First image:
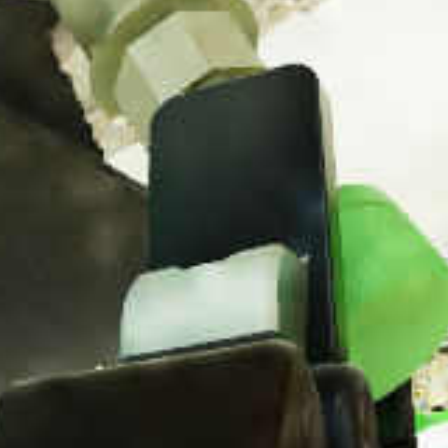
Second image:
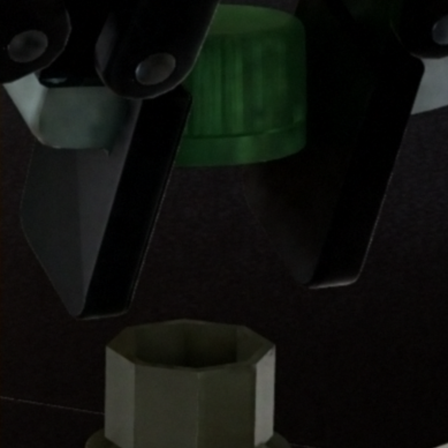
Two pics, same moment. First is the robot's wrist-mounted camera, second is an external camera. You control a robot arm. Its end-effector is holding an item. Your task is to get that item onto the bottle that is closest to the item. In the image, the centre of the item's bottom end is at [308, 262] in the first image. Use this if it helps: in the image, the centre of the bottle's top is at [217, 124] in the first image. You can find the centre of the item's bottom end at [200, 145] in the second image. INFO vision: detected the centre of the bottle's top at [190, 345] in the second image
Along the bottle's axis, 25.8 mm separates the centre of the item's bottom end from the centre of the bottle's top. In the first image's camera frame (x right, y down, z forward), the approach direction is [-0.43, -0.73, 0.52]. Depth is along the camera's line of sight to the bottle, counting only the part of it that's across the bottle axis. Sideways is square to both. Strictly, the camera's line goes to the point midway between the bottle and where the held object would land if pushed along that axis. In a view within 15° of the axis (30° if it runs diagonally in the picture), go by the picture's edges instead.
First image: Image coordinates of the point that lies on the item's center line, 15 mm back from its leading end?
[374, 348]
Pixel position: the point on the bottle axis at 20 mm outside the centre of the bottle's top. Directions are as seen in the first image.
[283, 227]
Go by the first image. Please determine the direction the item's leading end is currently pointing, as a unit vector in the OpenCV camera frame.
[-0.50, -0.69, 0.53]
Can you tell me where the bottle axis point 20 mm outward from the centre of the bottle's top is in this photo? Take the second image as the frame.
[193, 191]
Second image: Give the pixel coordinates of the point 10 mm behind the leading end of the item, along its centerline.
[199, 65]
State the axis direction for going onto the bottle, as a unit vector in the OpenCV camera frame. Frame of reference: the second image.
[-0.02, 0.96, 0.29]
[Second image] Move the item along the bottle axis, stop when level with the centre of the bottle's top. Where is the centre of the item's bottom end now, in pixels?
[196, 343]
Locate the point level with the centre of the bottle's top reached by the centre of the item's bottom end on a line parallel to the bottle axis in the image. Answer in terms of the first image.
[221, 126]
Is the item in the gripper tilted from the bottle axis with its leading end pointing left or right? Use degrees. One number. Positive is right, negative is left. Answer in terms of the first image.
-4.5
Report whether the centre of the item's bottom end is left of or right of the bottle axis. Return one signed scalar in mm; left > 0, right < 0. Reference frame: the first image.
-0.3
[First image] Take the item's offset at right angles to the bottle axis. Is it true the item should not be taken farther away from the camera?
Yes
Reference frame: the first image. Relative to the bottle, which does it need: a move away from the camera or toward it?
toward
